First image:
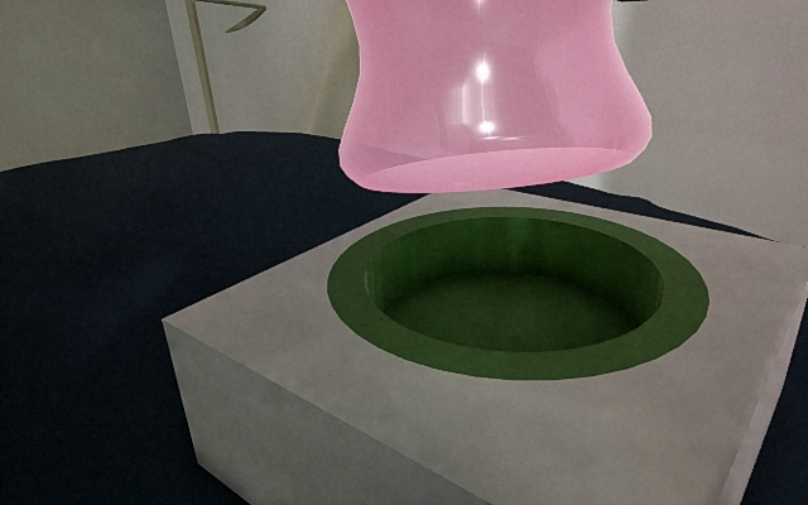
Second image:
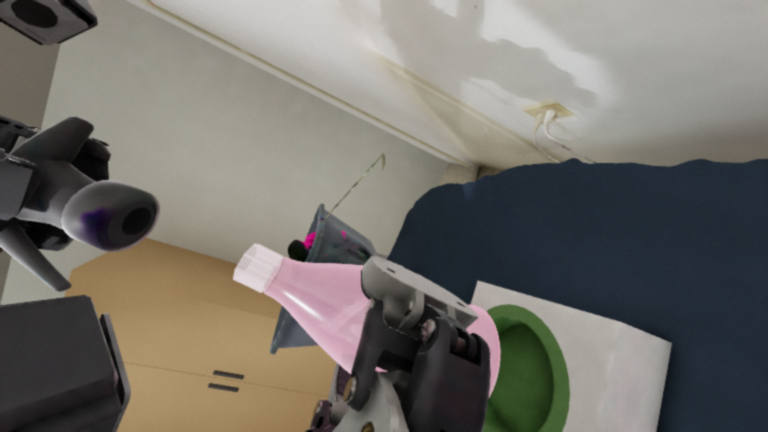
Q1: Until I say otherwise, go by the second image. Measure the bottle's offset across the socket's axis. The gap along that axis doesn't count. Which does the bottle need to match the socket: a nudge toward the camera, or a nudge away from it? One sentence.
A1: It needs a nudge toward the camera.
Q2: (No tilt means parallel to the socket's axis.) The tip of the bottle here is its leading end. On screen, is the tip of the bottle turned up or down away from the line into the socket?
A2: down
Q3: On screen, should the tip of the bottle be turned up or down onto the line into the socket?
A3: up
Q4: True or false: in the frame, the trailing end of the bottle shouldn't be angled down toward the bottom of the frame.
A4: False
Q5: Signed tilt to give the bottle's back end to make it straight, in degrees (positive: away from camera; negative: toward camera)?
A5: -7.4°
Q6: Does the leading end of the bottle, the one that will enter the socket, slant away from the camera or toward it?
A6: toward
